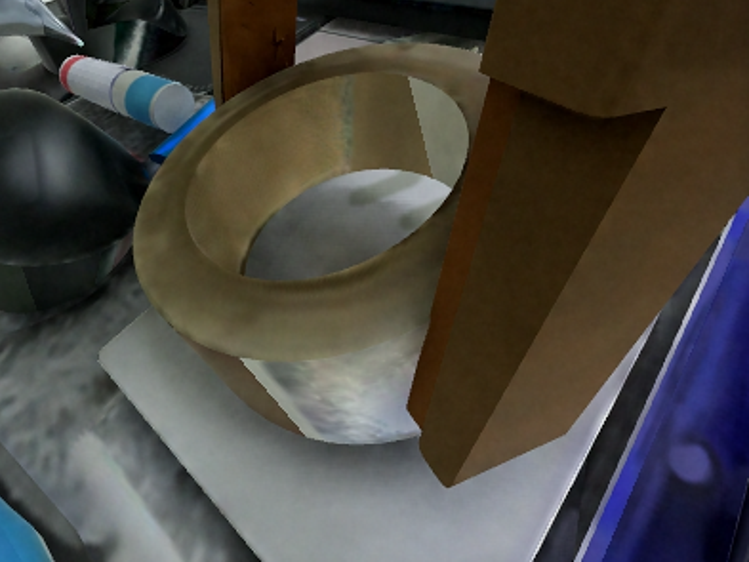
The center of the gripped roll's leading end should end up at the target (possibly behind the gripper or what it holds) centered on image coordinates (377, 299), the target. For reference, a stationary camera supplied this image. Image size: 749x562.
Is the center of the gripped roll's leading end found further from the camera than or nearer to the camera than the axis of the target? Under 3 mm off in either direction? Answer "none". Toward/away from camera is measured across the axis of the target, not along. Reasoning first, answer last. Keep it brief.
Leading end at (354, 253), target at (377, 299)
Gap along the axis ≈ 11.5 mm
Pushed straight on, it lands at (361, 299)
Its miss has a component of 1.4 px further from the camera
Scale that way ≈ 5.08 px/mm
Offset = 1.4 / 5.08 = 0.3 mm
Answer: none

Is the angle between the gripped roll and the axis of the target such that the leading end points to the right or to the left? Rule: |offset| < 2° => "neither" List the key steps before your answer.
Leading end at (354, 253)
10 mm back along its center line: (334, 208)
If it were straight, that would be at (346, 205)
The difference has a component of 12.9 px to the left
At about 7.4 px/mm, that's 12.9 / 7.4 = 1.7 mm
Its rear end leans asin(1.7 / 10) = 10° that way, so its leading end points to the right
Answer: right
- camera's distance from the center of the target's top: 8.3 cm
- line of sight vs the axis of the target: 36°
